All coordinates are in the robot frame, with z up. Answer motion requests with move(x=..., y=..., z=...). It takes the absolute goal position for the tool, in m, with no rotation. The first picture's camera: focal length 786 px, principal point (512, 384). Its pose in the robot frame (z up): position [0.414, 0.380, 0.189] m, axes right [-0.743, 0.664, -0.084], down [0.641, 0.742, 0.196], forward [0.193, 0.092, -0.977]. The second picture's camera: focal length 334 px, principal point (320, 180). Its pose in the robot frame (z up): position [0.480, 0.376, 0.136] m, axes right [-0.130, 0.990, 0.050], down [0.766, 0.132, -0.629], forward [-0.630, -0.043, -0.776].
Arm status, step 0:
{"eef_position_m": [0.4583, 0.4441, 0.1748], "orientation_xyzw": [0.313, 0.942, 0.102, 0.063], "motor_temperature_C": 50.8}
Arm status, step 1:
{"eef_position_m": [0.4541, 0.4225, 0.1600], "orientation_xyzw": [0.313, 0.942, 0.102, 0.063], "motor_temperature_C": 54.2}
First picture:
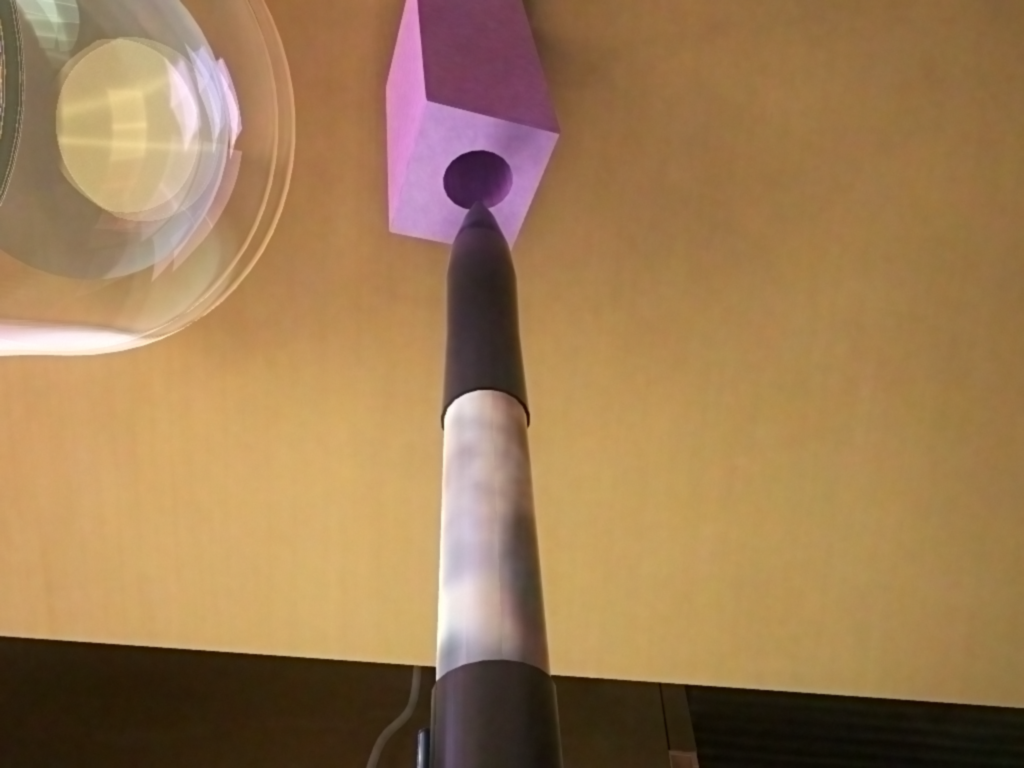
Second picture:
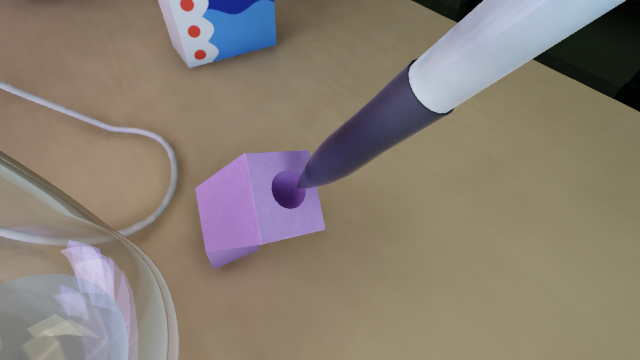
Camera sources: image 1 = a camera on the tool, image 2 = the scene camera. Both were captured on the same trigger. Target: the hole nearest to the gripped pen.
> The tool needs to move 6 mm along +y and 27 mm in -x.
move(x=0.4271, y=0.4285, z=0.1600)
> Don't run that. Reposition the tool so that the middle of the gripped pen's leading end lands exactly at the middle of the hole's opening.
move(x=0.4521, y=0.4192, z=0.1552)
